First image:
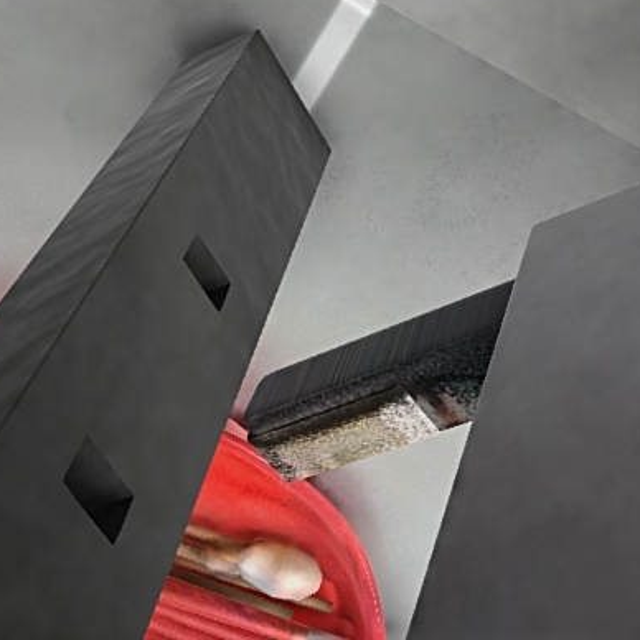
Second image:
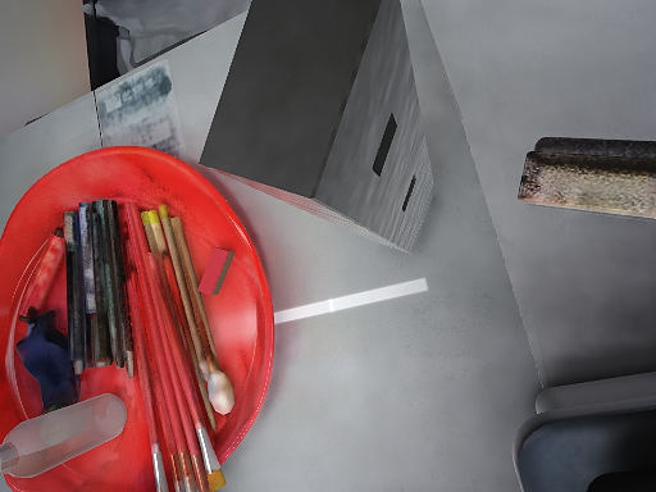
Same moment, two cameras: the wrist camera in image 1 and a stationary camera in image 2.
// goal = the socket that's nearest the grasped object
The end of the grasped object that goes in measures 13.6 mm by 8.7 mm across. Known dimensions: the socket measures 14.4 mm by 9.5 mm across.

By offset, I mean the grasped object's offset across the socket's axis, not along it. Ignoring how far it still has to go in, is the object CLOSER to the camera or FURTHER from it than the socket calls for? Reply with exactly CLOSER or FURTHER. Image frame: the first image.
CLOSER

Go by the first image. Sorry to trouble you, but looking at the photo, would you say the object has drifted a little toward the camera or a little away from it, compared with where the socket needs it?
toward

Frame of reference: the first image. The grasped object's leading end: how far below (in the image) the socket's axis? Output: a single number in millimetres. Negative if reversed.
0.5

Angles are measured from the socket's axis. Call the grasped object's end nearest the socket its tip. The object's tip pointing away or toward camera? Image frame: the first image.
away

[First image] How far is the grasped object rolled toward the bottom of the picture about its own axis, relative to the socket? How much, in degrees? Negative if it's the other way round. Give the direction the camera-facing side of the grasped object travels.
2
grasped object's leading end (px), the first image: x=268, y=434
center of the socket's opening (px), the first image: x=99, y=489
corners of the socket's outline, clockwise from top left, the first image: x=86, y=434, x=135, y=497, x=113, y=546, x=61, y=481
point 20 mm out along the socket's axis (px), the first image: x=208, y=452
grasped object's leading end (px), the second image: x=523, y=173
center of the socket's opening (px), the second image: x=385, y=146
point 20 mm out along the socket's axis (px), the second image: x=466, y=166
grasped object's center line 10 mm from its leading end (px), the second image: x=577, y=177
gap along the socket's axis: 31.8 mm
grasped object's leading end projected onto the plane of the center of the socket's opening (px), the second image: x=385, y=140
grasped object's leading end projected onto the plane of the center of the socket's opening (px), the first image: x=91, y=495
